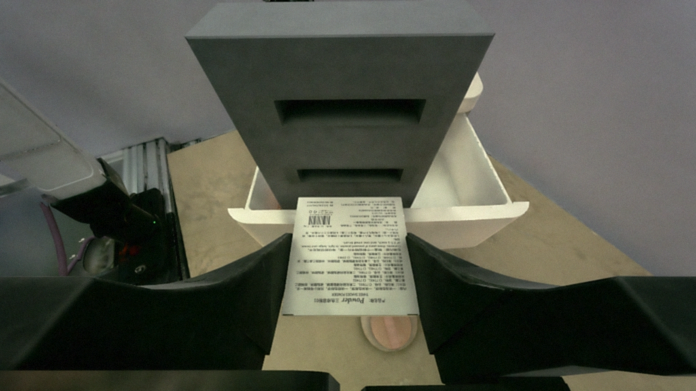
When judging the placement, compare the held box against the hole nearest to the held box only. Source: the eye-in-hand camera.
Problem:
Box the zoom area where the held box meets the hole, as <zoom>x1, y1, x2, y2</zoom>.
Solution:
<zoom>230, 160, 440, 370</zoom>
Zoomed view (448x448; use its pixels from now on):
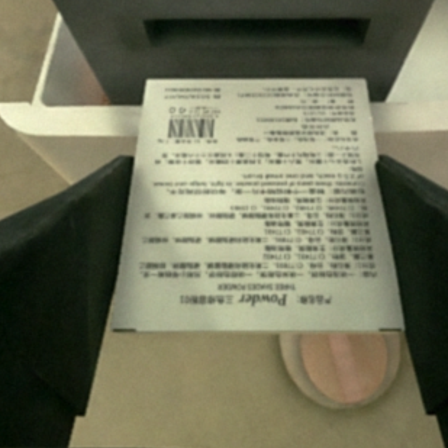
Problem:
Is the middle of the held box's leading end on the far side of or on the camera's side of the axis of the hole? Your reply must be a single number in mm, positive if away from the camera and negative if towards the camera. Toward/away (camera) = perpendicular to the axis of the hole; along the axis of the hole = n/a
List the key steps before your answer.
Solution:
Leading end at [255, 89], hole at [256, 33]
Gap along the axis ≈ 14.3 mm
Pushed straight in, it lands at [255, 57]
Its miss has a component of 23.9 px away from the camera
Scale that way ≈ 1.63 px/mm
Offset = 23.9 / 1.63 = 14.7 mm
Final answer: 14.7
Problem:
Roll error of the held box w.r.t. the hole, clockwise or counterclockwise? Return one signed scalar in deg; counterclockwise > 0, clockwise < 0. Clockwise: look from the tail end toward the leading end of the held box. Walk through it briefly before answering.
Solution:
Across its leading end, its midline runs from [150, 89] to [361, 88]
Matched to the hole, that would run from [150, 89] to [361, 88]
So it's rolled about 0°
Final answer: 0
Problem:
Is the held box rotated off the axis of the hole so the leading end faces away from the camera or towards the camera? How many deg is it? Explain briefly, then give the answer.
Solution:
Leading end at [255, 89]
50 mm back along its center line: [256, 230]
If it were straight, that would be at [256, 229]
The difference has a component of 0.8 px away from the camera
At about 0.83 px/mm, that's 0.8 / 0.83 = 1.0 mm
Its tail end leans asin(1.0 / 50) = 1° that way, so its leading end points towards the camera
Final answer: towards, 1°
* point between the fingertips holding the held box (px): [256, 147]
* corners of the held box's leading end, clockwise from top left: [146, 78], [366, 78], [357, 98], [154, 99]
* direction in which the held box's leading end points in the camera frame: [0.00, -0.85, 0.53]
